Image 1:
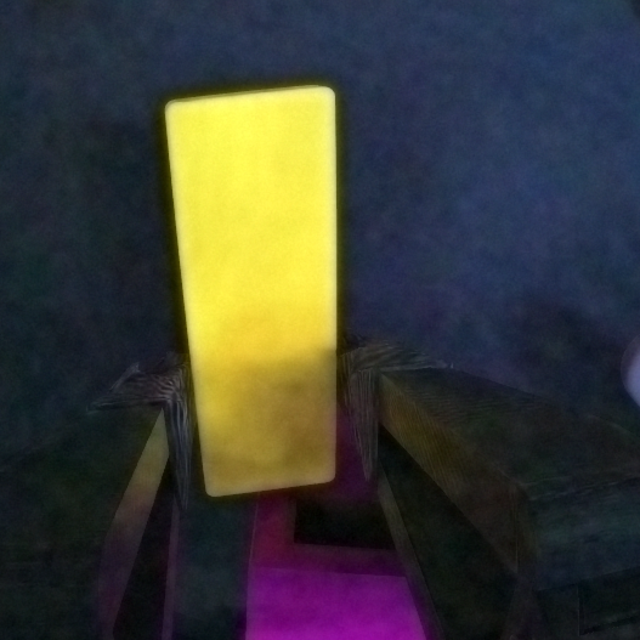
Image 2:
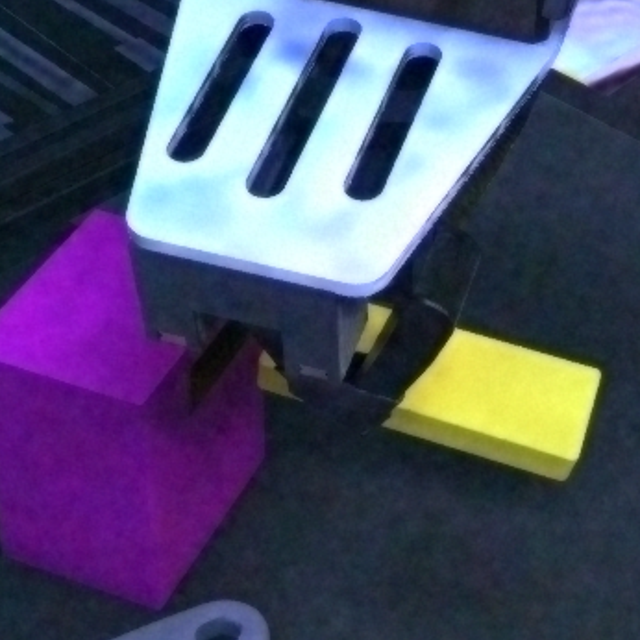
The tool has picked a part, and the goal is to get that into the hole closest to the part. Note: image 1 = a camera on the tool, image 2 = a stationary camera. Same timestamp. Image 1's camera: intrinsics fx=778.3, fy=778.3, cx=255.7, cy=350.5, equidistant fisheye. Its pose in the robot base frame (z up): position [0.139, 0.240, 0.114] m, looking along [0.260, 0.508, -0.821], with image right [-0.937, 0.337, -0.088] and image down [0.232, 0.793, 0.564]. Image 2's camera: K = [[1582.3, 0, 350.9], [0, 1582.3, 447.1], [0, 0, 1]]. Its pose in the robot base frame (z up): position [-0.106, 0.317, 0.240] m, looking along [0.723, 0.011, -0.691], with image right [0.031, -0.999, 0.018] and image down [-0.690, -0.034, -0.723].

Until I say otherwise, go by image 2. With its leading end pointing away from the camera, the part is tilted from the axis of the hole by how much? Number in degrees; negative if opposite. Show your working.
If it were straight, the part would be seen about 70° from end-on
It's seen about 78° from end-on
Its tail end leans 78 - 70 = 8° away from the camera, so its leading end points toward the camera
So: -8

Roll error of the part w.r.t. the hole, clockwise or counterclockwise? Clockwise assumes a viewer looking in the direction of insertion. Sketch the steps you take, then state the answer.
Across its leading end, its midline runs from (255, 375) to (292, 293)
Matched to the hole, that would run from (255, 367) to (292, 301)
So it's rolled about 12° counterclockwise
So: counterclockwise

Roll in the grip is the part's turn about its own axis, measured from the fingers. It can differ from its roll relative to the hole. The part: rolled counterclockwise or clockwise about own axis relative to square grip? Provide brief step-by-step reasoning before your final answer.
Across its leading end, its midline runs from (255, 375) to (292, 293)
Square in the fingers, that would run from (255, 373) to (292, 295)
So it's rolled about 3° counterclockwise
So: counterclockwise

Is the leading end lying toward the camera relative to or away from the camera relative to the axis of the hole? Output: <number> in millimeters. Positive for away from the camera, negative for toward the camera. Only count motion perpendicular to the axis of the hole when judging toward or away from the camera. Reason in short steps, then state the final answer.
Image 2: leading end at (274, 333), hole at (219, 354)
Image 1: leading end at (268, 476), hole at (364, 524)
Let g be the gap along the axis, d the offset away from image 2's camera, and s the offset downward in image 2
s ≈ -8.2 mm
In image 2 it looks 11.0 mm out along the axis: 0.93 g + 0.37 d = 11.0
In image 1 it looks -20.9 mm across the axis (right is positive): -0.82 d + 0.57 s = -20.9
Solving: g = 4.0 mm, d = 19.8 mm
So: +19.8
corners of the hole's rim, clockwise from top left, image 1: (296, 498), (431, 507), (435, 552), (293, 543)
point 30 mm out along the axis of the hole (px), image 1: (385, 407)
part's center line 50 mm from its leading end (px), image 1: (254, 243)
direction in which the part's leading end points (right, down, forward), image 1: [0.06, 0.88, 0.48]
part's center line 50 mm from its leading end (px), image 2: (476, 393)
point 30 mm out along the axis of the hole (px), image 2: (341, 391)
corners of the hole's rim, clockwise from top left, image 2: (245, 298), (247, 339), (192, 412), (189, 370)
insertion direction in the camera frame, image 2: [-0.92, -0.28, 0.27]
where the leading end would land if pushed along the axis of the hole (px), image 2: (258, 329)
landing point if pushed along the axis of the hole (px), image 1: (267, 491)

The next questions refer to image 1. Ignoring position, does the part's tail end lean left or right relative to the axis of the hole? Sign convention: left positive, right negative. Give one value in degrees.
+6

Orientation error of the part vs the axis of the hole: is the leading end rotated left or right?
right
